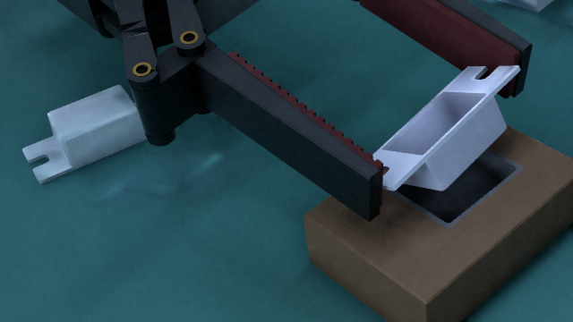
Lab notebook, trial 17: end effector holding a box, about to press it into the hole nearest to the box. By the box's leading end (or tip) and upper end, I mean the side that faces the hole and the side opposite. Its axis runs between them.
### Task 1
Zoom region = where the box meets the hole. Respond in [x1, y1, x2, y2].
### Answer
[300, 60, 510, 270]
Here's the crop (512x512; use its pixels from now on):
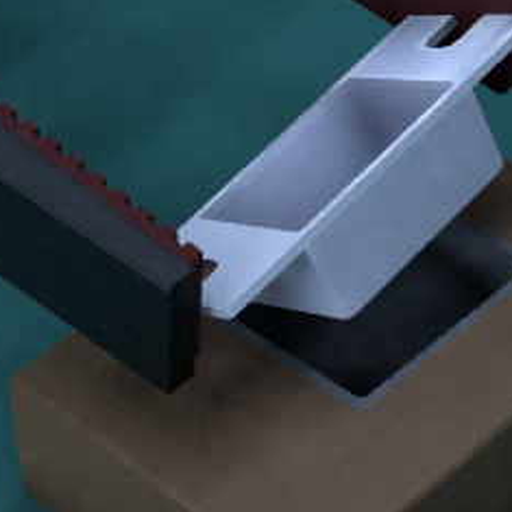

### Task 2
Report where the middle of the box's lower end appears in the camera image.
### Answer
x=373, y=236

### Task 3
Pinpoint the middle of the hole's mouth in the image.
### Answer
x=376, y=287

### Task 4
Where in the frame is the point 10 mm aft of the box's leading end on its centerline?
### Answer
x=340, y=177

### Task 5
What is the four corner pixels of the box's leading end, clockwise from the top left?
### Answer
x=241, y=303, x=394, y=156, x=509, y=166, x=350, y=324

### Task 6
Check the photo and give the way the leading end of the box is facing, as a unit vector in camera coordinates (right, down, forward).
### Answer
[0.51, 0.77, 0.37]

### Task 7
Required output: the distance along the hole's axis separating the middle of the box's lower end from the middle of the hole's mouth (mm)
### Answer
9.1 mm

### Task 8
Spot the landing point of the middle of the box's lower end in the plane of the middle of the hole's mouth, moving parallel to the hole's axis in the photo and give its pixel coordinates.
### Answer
x=372, y=285

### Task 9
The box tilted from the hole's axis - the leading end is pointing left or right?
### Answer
right

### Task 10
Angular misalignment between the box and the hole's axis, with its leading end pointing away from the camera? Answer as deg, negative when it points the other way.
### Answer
-11

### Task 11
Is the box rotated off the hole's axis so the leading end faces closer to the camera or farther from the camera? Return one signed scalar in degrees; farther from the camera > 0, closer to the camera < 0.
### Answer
-11

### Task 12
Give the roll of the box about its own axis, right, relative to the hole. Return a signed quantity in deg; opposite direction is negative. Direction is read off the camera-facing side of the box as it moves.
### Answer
-1
